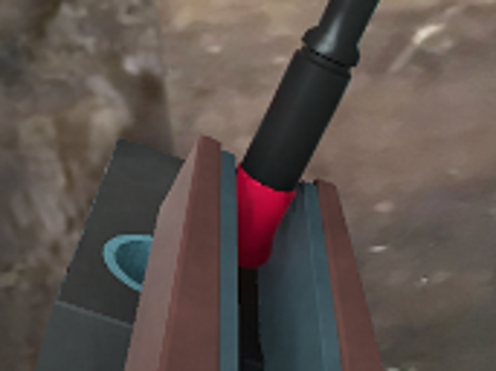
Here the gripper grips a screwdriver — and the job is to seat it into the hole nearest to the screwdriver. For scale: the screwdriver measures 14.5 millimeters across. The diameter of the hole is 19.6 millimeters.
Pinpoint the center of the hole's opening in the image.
(163, 267)

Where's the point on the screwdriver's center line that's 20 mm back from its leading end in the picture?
(277, 156)

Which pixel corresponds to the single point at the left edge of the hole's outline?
(116, 248)

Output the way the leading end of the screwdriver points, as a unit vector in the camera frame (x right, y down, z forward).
[-0.40, 0.87, 0.30]

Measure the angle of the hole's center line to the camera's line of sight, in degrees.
62

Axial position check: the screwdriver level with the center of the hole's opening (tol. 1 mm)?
no

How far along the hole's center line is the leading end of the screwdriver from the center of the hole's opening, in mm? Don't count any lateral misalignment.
8.6 mm

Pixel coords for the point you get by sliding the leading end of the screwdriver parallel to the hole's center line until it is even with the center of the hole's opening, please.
(216, 284)

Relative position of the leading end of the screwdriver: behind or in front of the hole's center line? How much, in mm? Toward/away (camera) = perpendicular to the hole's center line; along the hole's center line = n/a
1.8 mm behind

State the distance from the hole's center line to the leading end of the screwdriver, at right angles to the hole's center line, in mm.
10.9
